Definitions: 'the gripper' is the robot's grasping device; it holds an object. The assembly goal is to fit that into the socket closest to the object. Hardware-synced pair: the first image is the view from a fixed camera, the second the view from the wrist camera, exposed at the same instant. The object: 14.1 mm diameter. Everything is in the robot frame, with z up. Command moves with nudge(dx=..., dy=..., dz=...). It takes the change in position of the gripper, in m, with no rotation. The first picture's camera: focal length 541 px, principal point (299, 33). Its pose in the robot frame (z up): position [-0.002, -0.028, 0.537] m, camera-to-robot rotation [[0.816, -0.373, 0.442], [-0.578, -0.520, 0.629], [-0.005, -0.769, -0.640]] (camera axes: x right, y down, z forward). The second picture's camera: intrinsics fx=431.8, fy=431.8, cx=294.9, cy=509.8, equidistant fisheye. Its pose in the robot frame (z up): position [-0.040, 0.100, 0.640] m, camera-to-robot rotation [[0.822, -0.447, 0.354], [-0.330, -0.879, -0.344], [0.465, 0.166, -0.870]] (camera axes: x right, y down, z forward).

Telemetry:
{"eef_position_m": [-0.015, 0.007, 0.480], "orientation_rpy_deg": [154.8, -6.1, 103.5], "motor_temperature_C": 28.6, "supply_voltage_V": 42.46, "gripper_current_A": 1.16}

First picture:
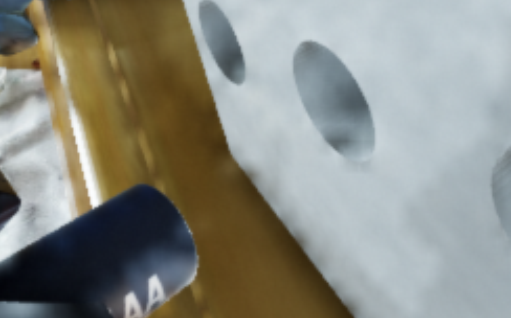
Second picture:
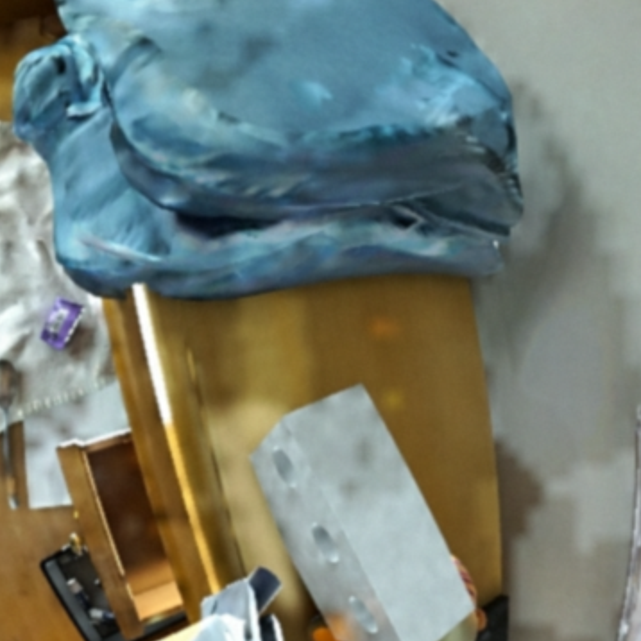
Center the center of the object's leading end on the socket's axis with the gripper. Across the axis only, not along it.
nudge(dx=0.000, dy=0.003, dz=0.004)
